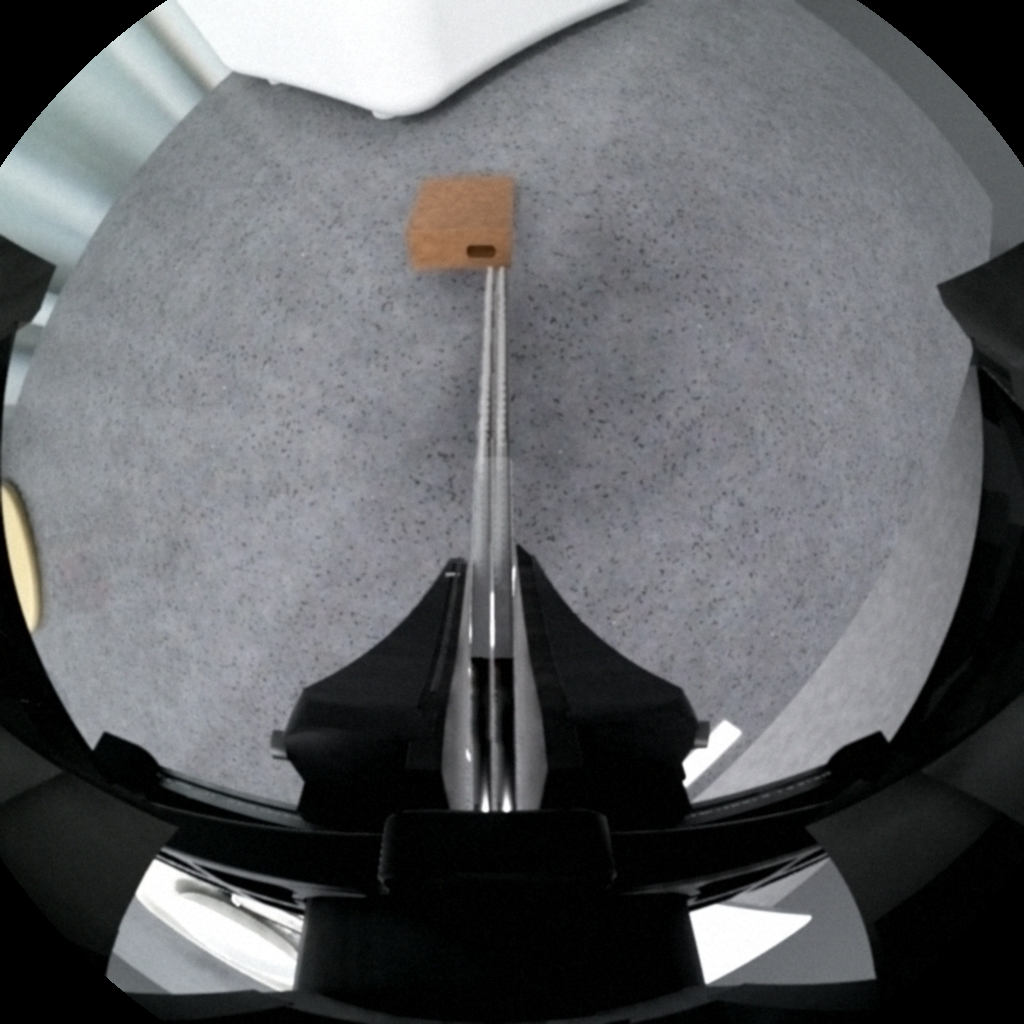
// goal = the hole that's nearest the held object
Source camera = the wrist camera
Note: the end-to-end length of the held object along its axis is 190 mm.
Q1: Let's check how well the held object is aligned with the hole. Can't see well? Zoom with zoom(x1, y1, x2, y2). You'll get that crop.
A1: zoom(430, 220, 560, 350)
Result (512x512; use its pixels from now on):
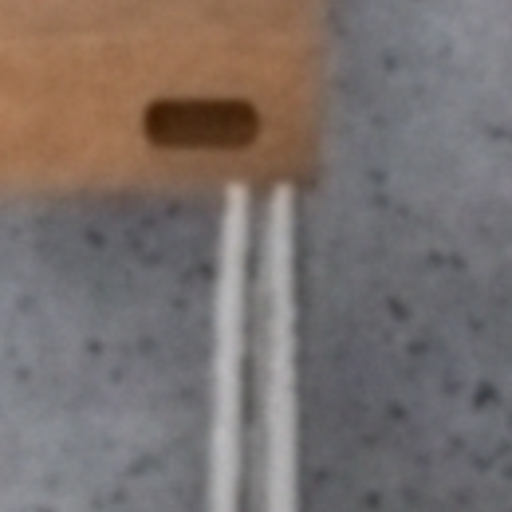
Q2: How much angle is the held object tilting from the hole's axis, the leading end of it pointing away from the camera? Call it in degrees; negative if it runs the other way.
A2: -9
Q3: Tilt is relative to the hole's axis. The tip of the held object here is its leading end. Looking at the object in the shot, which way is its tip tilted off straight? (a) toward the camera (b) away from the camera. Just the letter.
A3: a
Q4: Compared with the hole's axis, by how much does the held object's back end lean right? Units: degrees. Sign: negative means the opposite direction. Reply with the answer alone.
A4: +1
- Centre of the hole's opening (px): [201, 123]
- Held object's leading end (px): [263, 193]
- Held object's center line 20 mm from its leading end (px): [259, 349]
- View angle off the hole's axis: 36°
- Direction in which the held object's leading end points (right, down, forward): [0.00, -0.98, 0.18]
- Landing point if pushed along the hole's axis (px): [267, 122]
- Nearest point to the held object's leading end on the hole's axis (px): [193, 194]
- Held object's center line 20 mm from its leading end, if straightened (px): [255, 328]
